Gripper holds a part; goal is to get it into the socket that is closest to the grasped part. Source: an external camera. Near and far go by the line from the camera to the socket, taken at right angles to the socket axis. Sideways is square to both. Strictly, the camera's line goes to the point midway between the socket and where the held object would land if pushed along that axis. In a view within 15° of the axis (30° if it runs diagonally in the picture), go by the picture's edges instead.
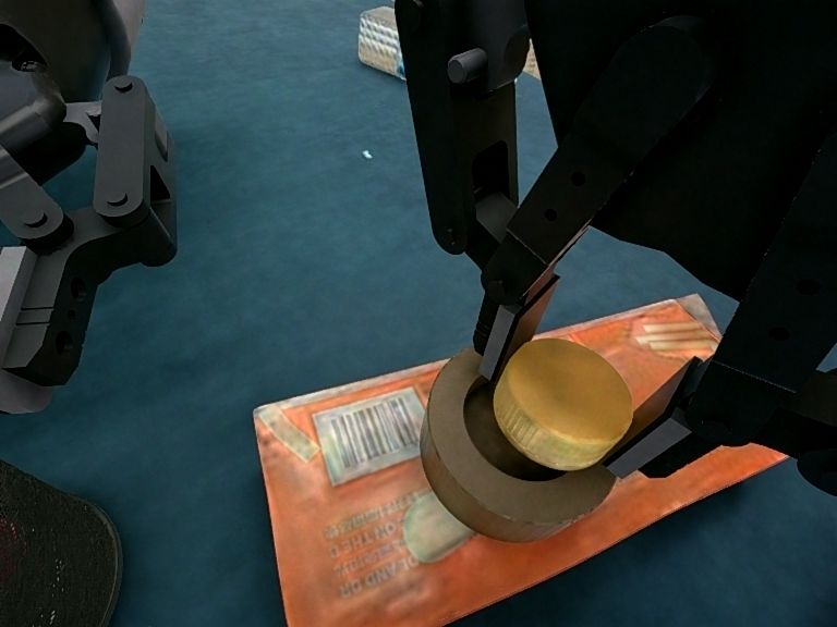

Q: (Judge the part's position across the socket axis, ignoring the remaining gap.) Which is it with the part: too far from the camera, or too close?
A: Too far from the camera, 6.1 mm.

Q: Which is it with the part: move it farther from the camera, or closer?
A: Move it closer to the camera, 6.1 mm.

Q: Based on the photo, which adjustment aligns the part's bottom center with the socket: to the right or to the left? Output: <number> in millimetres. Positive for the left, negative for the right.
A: 5.9

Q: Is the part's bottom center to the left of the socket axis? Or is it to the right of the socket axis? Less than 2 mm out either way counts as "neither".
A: Right

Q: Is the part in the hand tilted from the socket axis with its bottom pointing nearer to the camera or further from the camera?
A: Nearer

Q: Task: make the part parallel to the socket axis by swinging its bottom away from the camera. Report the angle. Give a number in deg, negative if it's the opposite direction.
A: 3.9
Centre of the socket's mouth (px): [524, 418]
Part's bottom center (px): [551, 412]
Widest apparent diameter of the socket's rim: 131 px
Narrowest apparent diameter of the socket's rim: 105 px
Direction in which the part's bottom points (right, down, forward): [-0.12, 0.69, 0.72]
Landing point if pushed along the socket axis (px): [547, 417]
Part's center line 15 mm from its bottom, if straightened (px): [567, 391]
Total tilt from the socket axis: 4.3 degrees
